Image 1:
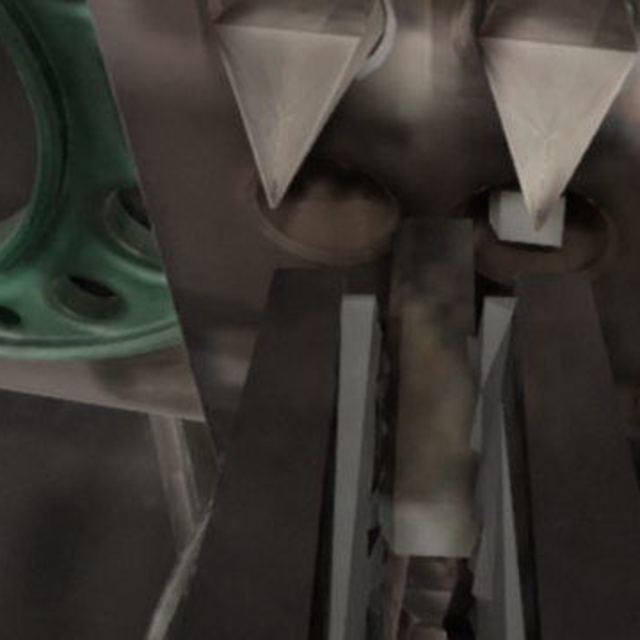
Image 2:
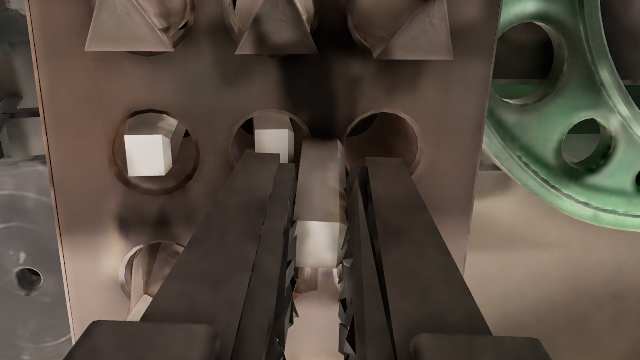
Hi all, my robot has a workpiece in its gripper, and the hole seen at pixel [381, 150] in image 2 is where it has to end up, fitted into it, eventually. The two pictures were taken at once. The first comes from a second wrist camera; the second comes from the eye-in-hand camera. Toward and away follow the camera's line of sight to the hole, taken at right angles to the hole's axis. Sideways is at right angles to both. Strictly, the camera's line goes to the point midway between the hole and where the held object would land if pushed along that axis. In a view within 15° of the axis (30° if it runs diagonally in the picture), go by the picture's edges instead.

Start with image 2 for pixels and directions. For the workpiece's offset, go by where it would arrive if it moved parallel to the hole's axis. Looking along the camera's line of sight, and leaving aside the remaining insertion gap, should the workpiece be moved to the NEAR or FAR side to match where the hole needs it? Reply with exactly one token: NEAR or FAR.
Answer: FAR
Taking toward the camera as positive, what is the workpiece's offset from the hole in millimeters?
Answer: 5.0 mm
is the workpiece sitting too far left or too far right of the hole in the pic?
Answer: too far left
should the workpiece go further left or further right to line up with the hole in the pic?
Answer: further right
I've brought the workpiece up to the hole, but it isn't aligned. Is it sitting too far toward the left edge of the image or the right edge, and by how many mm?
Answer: The left edge, 7.9 mm
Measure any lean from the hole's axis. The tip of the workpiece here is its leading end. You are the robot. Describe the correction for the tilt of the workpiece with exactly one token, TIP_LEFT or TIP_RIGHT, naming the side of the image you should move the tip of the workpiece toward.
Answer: TIP_LEFT
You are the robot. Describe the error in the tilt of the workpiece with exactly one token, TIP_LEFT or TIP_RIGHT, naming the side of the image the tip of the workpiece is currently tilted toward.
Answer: TIP_RIGHT
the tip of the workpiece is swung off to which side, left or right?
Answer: right
